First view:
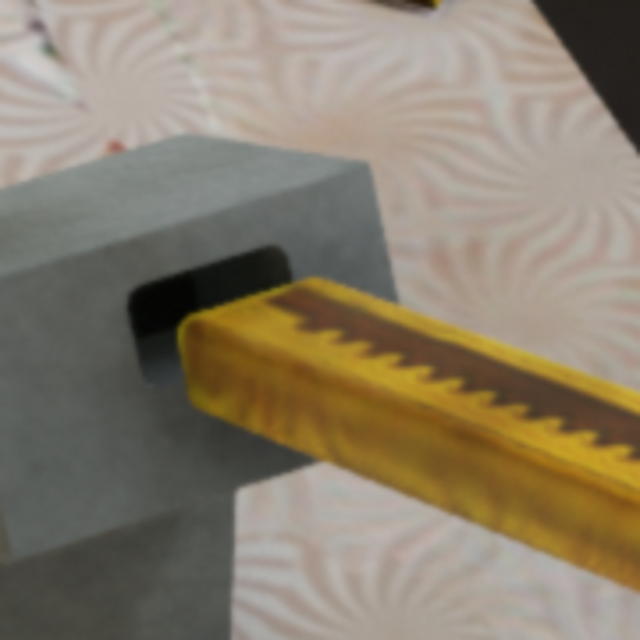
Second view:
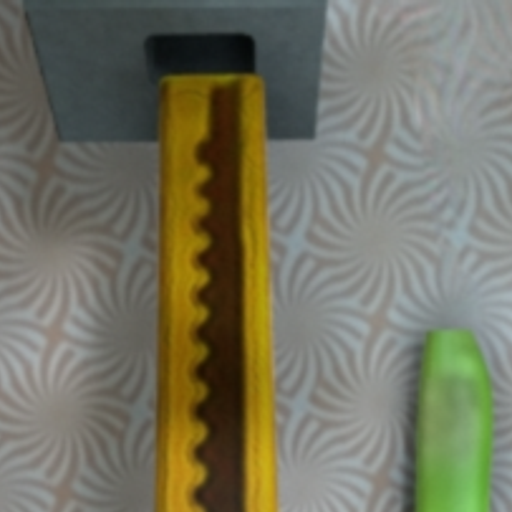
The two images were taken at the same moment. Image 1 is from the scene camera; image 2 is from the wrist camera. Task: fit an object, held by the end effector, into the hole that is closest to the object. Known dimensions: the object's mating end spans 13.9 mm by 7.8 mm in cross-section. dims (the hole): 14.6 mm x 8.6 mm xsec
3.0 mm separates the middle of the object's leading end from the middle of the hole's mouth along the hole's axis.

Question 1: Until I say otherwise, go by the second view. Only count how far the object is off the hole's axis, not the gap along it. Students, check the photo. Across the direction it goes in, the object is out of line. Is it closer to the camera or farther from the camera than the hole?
Farther
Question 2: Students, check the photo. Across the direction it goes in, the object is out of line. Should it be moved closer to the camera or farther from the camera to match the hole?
Closer
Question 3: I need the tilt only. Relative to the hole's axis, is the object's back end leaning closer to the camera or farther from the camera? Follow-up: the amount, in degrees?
5° farther
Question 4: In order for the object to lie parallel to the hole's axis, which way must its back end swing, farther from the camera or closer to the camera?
closer
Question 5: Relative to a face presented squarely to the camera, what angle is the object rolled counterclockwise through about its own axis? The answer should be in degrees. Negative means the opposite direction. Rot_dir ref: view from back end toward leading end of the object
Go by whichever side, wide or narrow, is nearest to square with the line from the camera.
+2
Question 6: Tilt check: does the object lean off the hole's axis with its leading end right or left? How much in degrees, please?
1° left
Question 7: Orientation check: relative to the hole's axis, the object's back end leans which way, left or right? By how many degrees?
1° right
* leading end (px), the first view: (254, 340)
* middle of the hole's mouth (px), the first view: (215, 316)
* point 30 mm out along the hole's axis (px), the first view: (388, 355)
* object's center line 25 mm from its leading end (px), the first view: (405, 399)
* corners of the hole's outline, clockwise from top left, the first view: (123, 290), (284, 240), (306, 342), (146, 393)
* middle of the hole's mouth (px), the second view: (200, 61)
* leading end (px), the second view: (212, 91)
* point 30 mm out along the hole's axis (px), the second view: (199, 243)
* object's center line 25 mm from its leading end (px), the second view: (213, 252)
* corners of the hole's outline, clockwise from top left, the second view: (142, 34), (255, 33), (255, 87), (149, 88)
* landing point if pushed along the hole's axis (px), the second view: (212, 74)
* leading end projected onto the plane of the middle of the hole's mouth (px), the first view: (237, 337)
